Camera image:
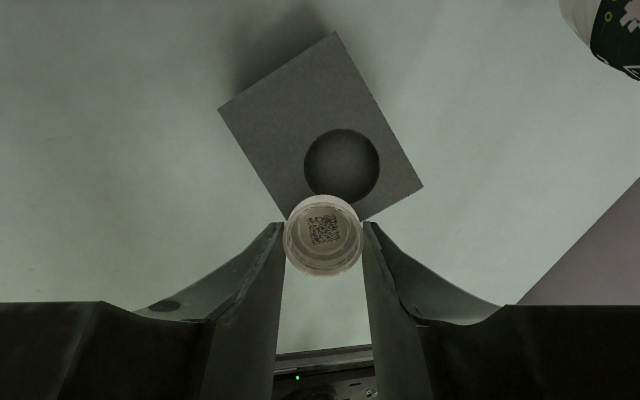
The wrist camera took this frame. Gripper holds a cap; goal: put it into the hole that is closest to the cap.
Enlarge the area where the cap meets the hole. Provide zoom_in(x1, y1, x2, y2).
zoom_in(230, 90, 480, 340)
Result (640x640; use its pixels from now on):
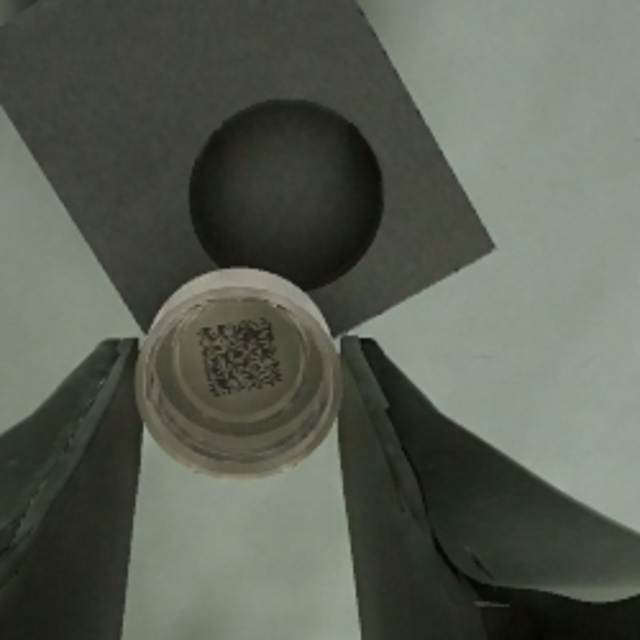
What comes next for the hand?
Swing the cap's back end 3° left and 4° toward the top of the picture, pivoting on its leading end. Move the cap 6.4 mm right and 22.8 mm toward the top of the picture. Then guide it straight in.
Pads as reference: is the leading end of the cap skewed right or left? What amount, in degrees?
0°
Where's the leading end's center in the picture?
(239, 354)
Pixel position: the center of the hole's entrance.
(285, 198)
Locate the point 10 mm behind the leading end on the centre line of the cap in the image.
(238, 377)
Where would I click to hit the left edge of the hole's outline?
(188, 197)
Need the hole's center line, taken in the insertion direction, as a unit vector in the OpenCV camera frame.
[0.08, -0.19, 0.98]
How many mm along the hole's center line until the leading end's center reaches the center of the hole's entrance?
Hard to tell when looking along the axis: roughly 13 to 31 mm. A look from the side would settle it.
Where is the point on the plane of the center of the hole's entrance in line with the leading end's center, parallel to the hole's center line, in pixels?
(247, 326)
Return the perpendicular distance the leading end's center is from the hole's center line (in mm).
23.7
